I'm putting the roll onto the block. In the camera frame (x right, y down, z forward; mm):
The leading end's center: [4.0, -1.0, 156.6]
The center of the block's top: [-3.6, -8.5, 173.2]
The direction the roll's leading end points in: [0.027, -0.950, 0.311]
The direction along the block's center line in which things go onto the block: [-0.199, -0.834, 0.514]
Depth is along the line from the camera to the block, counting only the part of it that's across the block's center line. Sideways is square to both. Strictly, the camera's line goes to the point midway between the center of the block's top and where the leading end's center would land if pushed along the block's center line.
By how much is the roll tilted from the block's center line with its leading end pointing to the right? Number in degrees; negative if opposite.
14.4
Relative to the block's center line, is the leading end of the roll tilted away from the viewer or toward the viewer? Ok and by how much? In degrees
toward, 12.1 deg
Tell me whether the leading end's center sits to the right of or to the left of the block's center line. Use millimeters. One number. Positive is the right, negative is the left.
6
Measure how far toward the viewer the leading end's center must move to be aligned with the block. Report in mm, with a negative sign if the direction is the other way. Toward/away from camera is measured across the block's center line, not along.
-9
